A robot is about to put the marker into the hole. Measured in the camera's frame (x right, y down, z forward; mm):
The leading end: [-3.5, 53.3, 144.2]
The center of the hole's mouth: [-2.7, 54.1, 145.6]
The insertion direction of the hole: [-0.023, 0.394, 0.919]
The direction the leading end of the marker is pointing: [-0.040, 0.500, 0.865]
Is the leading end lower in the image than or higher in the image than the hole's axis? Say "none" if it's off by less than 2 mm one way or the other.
none
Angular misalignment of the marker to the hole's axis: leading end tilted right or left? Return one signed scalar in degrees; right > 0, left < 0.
-1.0
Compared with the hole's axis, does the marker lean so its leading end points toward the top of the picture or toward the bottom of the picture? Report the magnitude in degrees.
6.8 degrees down
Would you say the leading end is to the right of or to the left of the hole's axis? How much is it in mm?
0.9 mm left
